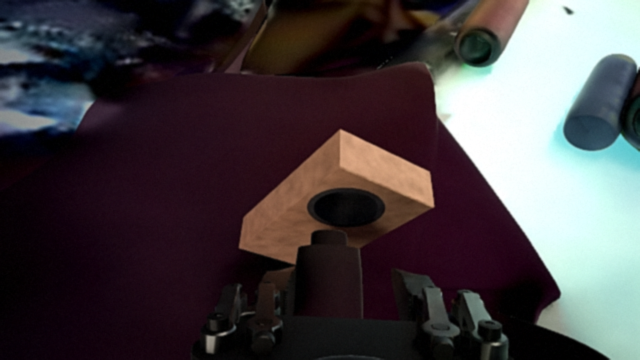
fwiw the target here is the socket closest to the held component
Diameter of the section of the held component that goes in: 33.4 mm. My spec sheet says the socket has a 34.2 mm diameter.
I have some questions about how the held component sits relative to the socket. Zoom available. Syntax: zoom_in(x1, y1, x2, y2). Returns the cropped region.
zoom_in(240, 160, 440, 360)
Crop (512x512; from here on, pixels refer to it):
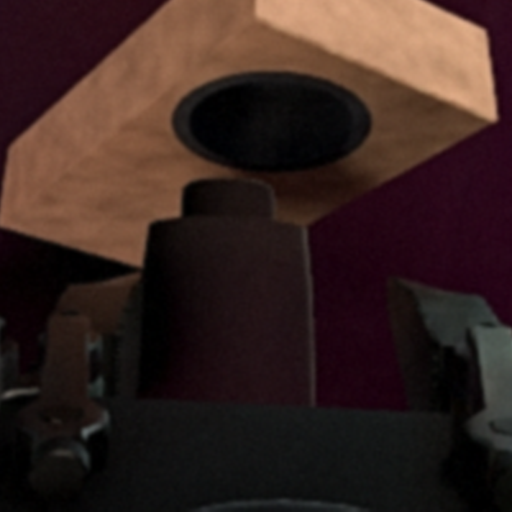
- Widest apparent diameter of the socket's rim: 166 px
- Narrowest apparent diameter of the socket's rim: 84 px
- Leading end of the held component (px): [228, 184]
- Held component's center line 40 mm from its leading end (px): [223, 387]
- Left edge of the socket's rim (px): [188, 124]
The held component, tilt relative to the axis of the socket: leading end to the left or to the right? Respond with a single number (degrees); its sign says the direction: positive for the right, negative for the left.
0
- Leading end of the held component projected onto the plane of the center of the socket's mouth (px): [229, 138]
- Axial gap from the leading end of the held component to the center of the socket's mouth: 10.9 mm
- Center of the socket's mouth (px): [271, 125]
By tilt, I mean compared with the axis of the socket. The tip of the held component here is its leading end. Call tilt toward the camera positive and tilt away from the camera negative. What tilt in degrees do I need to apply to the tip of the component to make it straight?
-17°
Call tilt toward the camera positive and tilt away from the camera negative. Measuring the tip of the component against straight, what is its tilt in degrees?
+17°
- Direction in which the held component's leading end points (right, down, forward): [0.03, -0.96, 0.29]
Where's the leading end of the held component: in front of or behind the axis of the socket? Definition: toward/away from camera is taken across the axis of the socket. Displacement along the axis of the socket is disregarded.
Behind
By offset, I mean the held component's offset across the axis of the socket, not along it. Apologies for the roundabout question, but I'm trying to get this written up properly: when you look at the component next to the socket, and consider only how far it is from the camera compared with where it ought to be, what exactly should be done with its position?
Move it closer to the camera
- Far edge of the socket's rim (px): [269, 165]
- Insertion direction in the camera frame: [0.04, -0.83, 0.56]
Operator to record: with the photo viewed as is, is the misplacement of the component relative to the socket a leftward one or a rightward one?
Leftward
